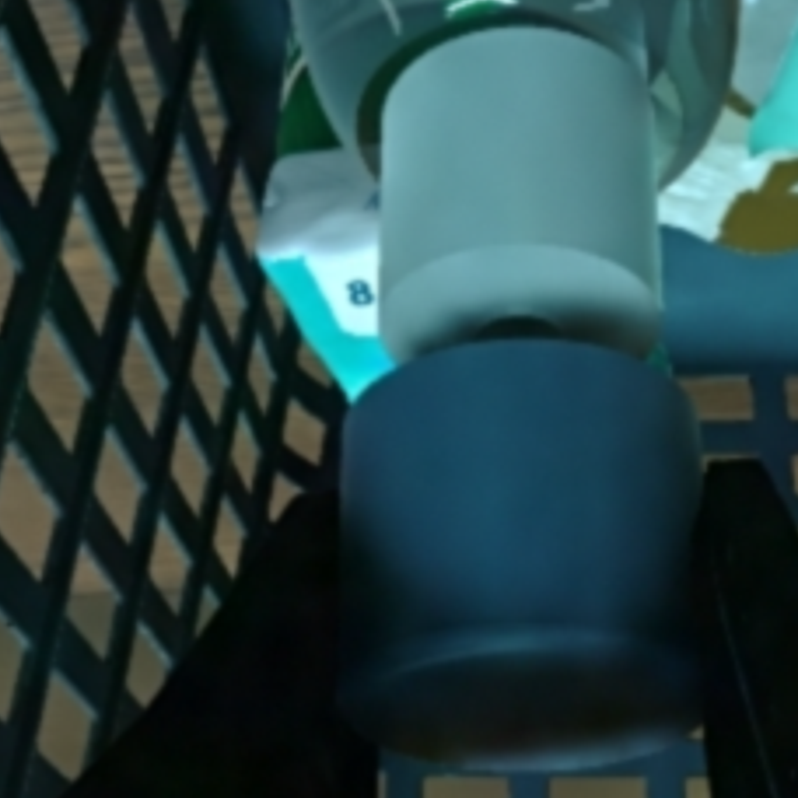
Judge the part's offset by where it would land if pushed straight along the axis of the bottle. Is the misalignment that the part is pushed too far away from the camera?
Yes

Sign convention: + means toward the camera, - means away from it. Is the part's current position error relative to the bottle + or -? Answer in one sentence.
The error is -.

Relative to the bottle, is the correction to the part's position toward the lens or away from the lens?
Toward the lens
